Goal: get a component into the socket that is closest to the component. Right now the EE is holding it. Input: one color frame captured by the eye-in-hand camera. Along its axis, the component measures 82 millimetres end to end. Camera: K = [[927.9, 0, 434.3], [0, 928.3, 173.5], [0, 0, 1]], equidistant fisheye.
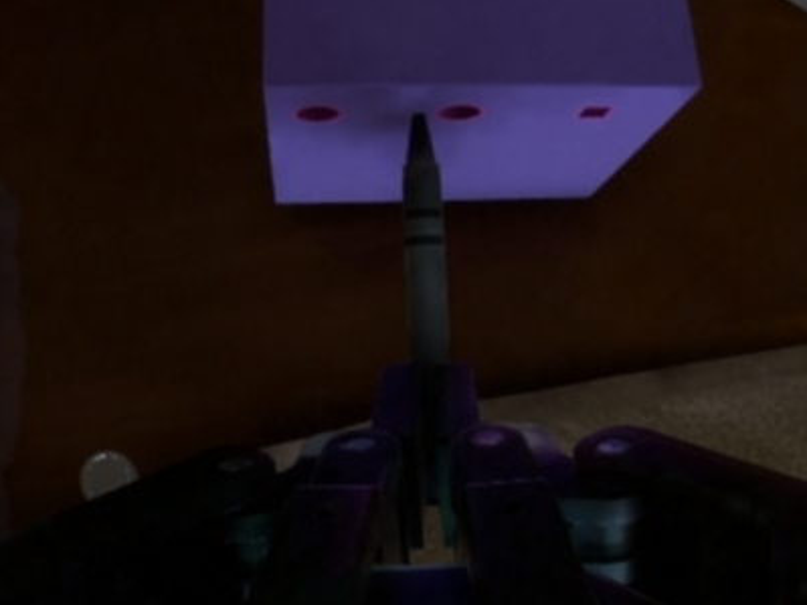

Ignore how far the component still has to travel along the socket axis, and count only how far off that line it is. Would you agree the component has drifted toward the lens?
Yes
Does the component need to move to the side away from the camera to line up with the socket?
Yes
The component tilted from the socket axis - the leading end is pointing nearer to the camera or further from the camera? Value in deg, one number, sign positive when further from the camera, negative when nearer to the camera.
-1
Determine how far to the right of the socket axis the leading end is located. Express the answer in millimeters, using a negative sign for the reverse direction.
-8.8
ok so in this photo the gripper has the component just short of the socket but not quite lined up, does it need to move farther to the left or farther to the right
farther to the right
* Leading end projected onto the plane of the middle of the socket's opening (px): (418, 111)
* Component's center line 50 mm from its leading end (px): (429, 347)
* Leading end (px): (418, 112)
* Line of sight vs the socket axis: 69°
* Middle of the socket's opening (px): (459, 113)
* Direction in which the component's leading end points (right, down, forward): [-0.05, -0.96, 0.27]
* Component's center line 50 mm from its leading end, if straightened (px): (432, 346)
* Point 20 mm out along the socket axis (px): (466, 202)
